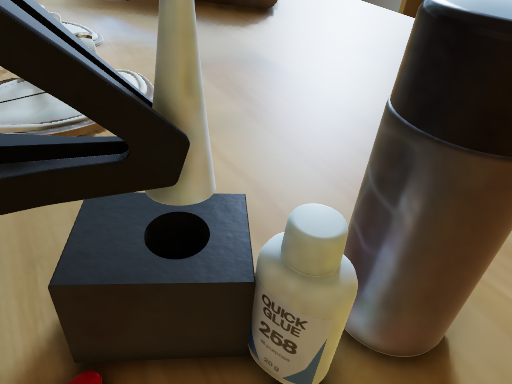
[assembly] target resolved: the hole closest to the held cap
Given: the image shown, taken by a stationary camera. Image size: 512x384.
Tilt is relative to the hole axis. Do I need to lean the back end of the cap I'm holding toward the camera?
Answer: Yes.
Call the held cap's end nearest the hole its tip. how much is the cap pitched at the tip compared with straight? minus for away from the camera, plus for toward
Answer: +12°
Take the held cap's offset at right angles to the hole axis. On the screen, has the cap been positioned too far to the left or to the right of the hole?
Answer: It has been positioned too far to the right.
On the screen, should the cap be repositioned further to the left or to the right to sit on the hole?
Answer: It should be repositioned further to the left.
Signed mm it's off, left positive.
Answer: -1.7 mm
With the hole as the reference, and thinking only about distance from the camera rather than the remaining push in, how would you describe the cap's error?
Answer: Closer to the camera than the target
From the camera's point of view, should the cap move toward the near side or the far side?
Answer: Toward the far side.
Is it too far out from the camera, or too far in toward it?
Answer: Too far in toward the camera, 1.8 mm.
